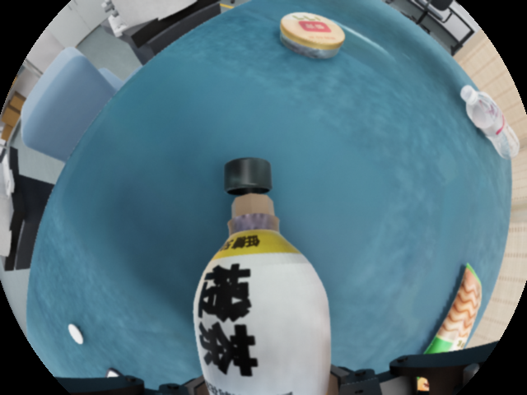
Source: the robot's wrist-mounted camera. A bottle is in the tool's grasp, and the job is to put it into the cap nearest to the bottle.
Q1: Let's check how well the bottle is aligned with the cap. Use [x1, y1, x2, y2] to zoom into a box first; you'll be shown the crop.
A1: [130, 110, 370, 350]
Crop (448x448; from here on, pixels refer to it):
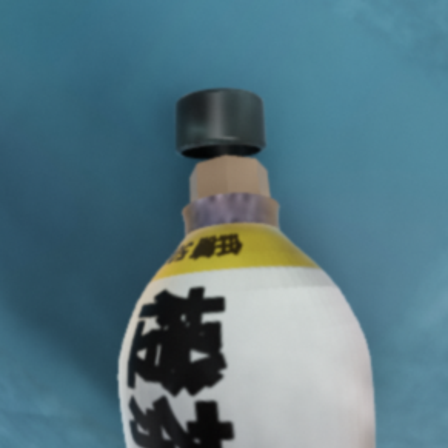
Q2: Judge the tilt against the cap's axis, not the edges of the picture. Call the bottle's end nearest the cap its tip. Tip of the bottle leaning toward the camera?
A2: No
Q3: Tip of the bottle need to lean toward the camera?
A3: Yes
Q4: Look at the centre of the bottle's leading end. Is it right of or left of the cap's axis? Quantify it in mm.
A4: right, 2.0 mm
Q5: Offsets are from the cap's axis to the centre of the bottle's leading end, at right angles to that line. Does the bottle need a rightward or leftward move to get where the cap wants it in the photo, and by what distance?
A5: Leftward, 2.0 mm
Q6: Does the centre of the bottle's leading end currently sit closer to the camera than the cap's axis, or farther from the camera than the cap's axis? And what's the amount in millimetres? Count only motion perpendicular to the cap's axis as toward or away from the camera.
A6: Can't tell exactly from this view: probably between 5.0 mm closer and 7.0 mm farther. A closer look or another angle would help.
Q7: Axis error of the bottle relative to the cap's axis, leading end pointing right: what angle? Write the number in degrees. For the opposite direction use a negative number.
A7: -1
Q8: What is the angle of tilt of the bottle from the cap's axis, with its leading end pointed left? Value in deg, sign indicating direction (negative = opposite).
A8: 1
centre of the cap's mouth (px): [221, 152]
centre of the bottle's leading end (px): [228, 173]
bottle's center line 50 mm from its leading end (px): [241, 336]
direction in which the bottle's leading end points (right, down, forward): [-0.09, -0.88, 0.46]
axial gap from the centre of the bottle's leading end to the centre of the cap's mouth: 7.3 mm
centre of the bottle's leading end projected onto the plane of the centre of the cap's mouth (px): [227, 151]
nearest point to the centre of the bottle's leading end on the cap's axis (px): [222, 174]
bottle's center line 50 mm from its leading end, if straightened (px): [237, 328]
